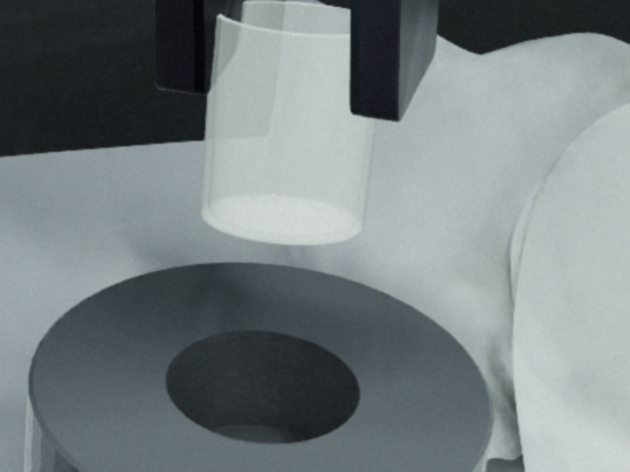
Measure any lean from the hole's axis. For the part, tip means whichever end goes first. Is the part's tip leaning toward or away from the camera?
It's leaning toward the camera.

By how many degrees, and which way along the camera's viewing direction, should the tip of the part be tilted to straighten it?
15.9° away from the camera

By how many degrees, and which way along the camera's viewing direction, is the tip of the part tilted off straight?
15.9° toward the camera
